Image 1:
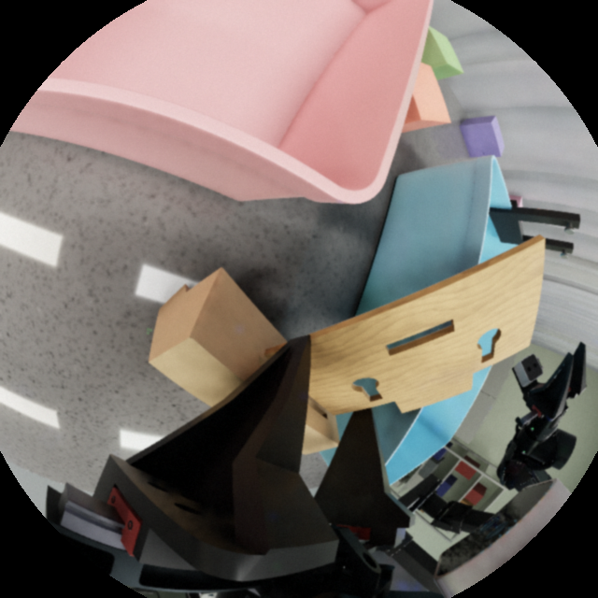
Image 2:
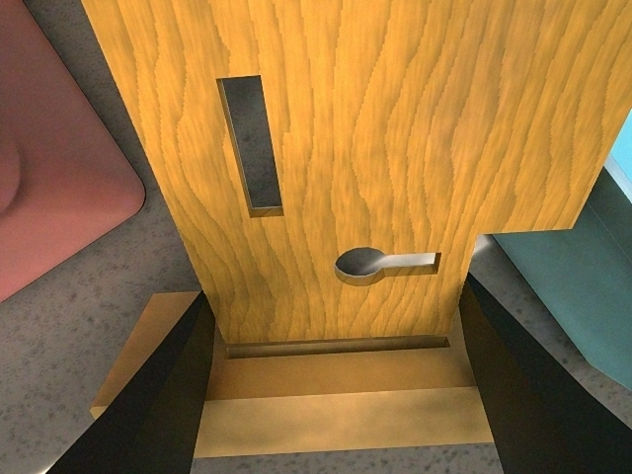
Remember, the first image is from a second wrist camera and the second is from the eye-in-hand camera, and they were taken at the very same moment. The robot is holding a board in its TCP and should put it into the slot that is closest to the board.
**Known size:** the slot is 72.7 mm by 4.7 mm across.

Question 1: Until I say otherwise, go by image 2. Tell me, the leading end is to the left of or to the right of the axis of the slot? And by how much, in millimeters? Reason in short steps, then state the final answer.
Leading end at (336, 334), slot at (336, 347)
Gap along the axis ≈ 3.9 mm
Pushed straight in, it lands at (336, 342)
Its miss has a component of 0.5 px to the left
Scale that way ≈ 3.06 px/mm
Offset = 0.5 / 3.06 = 0.2 mm
So: 0.2 mm left

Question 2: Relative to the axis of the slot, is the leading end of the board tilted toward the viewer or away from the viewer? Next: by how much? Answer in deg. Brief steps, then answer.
If it were straight, the board would be seen about 44° from end-on
It's seen about 34° from end-on
Its back end leans 44 - 34 = 10° toward the viewer, so its leading end points away from the viewer
So: 10 deg away

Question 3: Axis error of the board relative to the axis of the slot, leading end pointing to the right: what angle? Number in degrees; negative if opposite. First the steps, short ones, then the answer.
Leading end at (336, 334)
50 mm back along its center line: (327, 209)
If it were straight, that would be at (332, 192)
The difference has a component of 5.2 px to the left
At about 4.11 px/mm, that's 5.2 / 4.11 = 1.3 mm
Its back end leans asin(1.3 / 50) = 1° that way, so its leading end points to the right
So: 1

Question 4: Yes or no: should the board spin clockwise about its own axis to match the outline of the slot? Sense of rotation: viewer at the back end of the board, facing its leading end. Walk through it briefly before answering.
Across its leading end, its midline runs from (227, 339) to (447, 328)
Matched to the slot, that would run from (226, 342) to (446, 325)
So it's rolled about 2° clockwise
So: no

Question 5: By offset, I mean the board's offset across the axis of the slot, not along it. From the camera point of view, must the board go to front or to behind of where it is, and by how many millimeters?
To front, 2.2 mm
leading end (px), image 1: (305, 388)
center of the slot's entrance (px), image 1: (299, 394)
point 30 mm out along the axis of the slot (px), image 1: (349, 375)
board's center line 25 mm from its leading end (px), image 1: (346, 378)
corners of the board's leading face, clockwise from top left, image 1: (265, 349), (333, 410), (333, 415), (263, 355)
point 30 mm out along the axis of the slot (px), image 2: (335, 273)
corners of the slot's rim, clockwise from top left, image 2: (226, 348), (446, 336), (451, 347), (223, 359)
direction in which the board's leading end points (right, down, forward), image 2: [0.08, 0.76, 0.65]
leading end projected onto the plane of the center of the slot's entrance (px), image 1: (298, 391)
